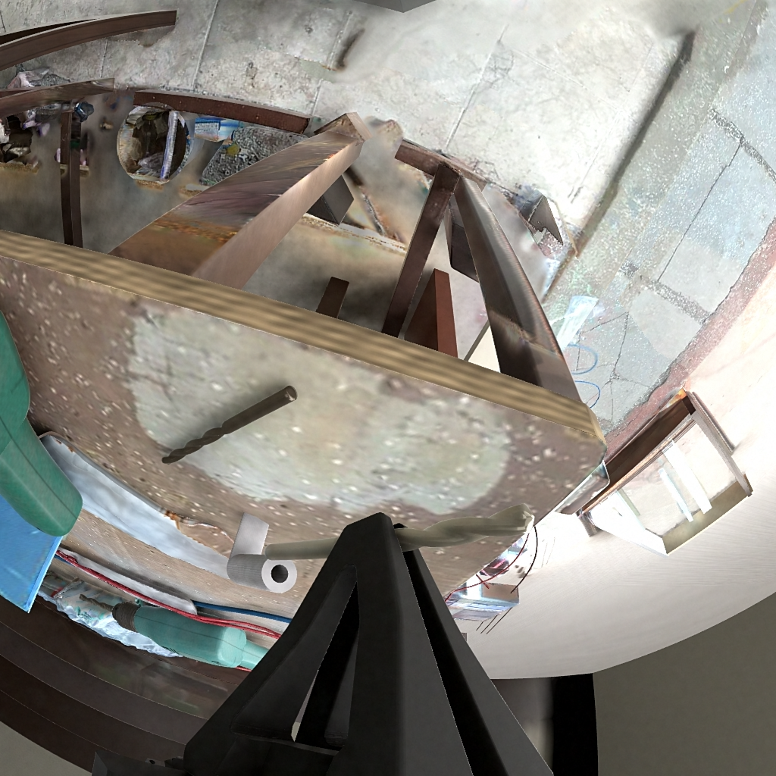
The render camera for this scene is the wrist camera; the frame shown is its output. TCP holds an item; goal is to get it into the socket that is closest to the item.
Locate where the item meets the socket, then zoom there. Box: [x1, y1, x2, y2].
[210, 500, 320, 610]
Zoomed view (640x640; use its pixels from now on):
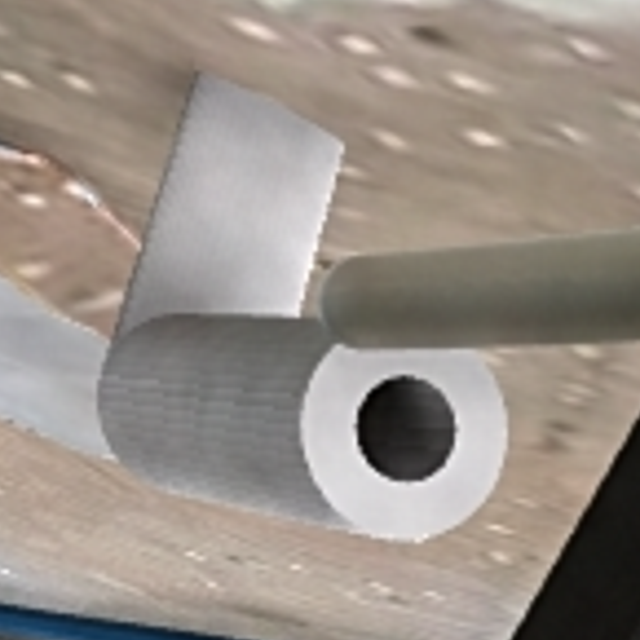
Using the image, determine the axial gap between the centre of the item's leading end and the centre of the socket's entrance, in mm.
5 mm
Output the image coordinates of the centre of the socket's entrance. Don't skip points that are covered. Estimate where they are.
(406, 429)
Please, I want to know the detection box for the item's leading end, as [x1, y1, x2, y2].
[317, 255, 400, 350]
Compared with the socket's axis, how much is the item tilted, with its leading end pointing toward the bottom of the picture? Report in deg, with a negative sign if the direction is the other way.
2
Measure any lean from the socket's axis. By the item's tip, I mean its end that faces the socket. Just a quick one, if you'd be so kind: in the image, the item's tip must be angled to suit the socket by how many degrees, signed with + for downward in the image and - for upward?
-2°
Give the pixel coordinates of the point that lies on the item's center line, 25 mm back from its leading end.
(582, 288)
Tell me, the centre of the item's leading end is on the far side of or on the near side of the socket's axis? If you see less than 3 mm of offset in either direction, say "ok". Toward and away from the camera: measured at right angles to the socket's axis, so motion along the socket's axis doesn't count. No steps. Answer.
Near side
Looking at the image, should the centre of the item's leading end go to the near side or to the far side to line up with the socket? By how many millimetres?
Far side, 5 mm
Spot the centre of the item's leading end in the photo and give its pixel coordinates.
(359, 303)
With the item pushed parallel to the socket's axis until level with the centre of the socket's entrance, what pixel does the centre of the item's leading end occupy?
(330, 303)
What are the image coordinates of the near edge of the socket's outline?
(354, 427)
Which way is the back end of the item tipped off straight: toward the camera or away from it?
The back end is tipped away from the camera.
